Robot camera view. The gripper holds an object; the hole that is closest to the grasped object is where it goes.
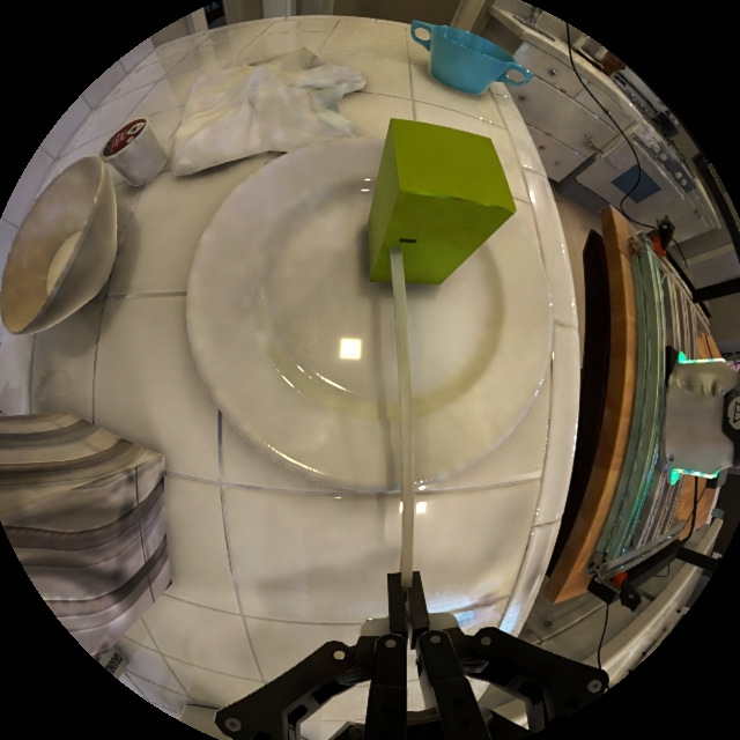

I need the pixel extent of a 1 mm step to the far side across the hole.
1.2
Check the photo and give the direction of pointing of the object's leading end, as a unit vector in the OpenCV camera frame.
[-0.04, -1.00, 0.04]
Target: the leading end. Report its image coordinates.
[395, 248]
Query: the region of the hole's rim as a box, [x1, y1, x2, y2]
[398, 238, 417, 243]
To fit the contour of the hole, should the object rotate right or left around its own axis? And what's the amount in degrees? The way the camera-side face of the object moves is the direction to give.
Unclear from this view: somewhere between 11.0 degrees left and 31.0 degrees right. I'd look again from closer, or from another side.
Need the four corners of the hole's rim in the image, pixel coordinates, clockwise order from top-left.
[400, 238], [417, 239], [415, 243], [398, 242]
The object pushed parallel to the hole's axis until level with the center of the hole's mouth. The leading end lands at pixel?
[395, 245]
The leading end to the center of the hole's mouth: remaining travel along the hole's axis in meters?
0.0013 m
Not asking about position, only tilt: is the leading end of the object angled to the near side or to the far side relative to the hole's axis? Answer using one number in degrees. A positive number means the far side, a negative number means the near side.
-0.9
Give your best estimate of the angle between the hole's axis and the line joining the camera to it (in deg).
60.5
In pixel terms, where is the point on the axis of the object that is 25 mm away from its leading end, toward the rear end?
[399, 306]
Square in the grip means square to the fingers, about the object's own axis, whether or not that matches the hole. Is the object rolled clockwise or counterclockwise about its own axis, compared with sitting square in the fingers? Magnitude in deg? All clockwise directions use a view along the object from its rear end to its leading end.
Unclear from this view: probably between 23.0 degrees clockwise and 19.0 degrees counterclockwise. A closer look or another angle would help.
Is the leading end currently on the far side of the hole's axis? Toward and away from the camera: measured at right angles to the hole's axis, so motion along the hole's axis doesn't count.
yes
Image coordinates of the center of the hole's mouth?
[407, 240]
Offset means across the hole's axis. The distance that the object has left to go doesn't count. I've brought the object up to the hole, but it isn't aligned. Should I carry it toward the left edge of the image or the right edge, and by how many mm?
The right edge, 5.2 mm
